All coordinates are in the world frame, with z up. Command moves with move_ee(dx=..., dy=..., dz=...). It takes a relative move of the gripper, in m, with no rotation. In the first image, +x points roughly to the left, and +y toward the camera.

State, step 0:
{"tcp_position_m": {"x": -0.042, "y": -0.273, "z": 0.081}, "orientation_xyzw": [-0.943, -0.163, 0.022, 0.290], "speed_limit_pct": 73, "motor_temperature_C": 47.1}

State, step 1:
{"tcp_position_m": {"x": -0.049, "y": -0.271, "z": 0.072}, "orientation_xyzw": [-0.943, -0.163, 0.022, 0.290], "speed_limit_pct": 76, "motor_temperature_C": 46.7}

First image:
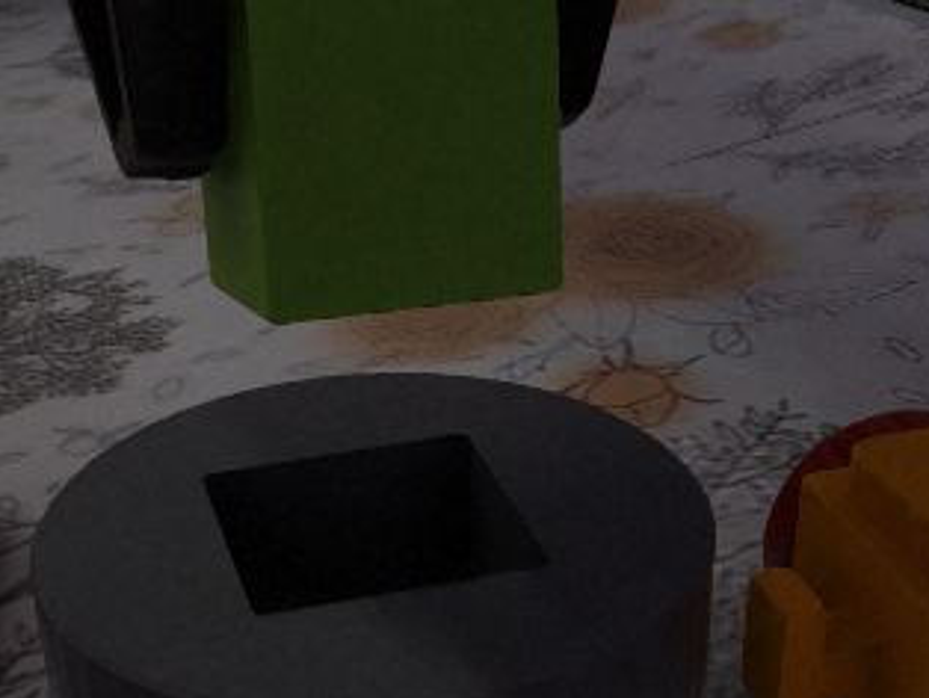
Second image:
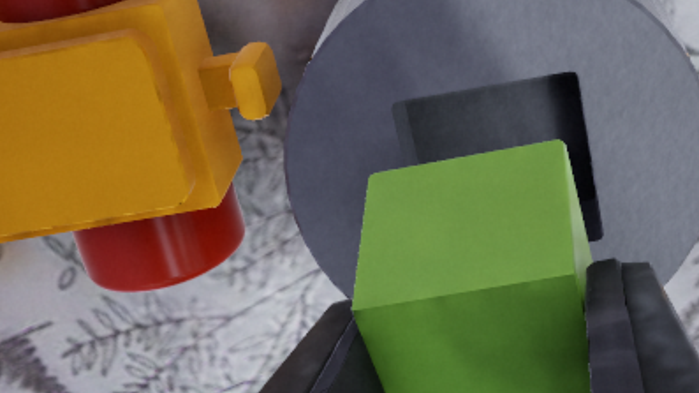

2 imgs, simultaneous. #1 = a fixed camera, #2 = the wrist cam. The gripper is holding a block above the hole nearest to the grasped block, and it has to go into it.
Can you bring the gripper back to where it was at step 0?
move_ee(dx=0.007, dy=-0.002, dz=0.009)
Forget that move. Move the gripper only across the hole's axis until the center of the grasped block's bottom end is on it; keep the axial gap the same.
move_ee(dx=0.002, dy=-0.002, dz=0.000)
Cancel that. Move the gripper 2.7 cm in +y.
move_ee(dx=0.000, dy=0.027, dz=0.000)
